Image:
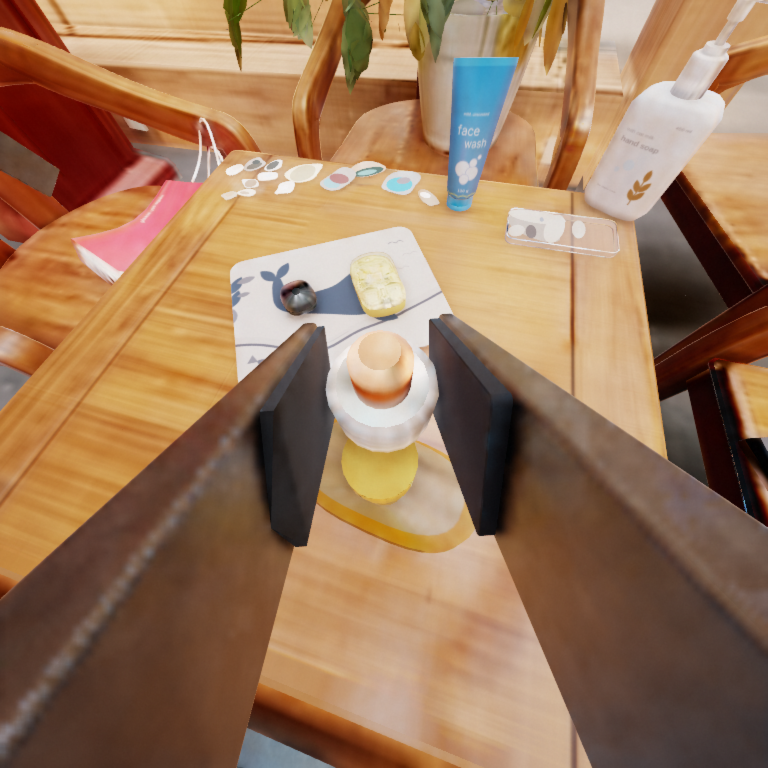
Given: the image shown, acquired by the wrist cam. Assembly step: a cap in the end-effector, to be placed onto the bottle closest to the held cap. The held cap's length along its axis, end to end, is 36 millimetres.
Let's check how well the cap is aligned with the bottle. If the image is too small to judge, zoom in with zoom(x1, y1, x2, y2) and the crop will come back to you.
zoom(250, 310, 530, 590)
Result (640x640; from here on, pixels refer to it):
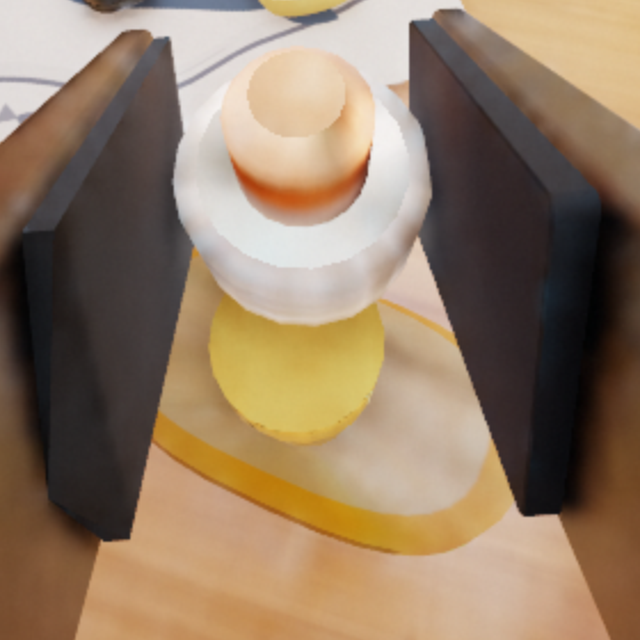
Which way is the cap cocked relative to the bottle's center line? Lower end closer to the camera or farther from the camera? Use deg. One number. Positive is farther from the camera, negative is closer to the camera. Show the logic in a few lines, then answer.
Lower end at (306, 216)
30 mm back along its center line: (298, 122)
If it were straight, that would be at (295, 104)
The difference has a component of 17.9 px closer to the camera
At about 8.33 px/mm, that's 17.9 / 8.33 = 2.1 mm
Its back end leans asin(2.1 / 30) = 4° that way, so its lower end points farther from the camera
Answer: 4
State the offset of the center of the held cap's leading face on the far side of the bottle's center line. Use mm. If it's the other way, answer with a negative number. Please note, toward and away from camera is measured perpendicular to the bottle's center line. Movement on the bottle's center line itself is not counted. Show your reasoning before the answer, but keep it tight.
Lower end at (306, 216), bottle at (296, 339)
Gap along the axis ≈ 7.5 mm
Pushed straight on, it lands at (307, 235)
Its miss has a component of 100.9 px farther from the camera
Scale that way ≈ 6.58 px/mm
Offset = 100.9 / 6.58 = 15.3 mm
Answer: 15.3
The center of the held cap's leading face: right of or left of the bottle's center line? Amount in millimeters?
3.8 mm right
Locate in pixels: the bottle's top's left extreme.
(208, 352)
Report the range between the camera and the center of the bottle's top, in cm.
10.1 cm
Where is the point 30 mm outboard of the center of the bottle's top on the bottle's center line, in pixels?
(282, 273)
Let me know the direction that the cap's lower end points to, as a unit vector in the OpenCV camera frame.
[0.02, 0.38, 0.92]
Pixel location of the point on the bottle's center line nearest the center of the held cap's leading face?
(293, 326)
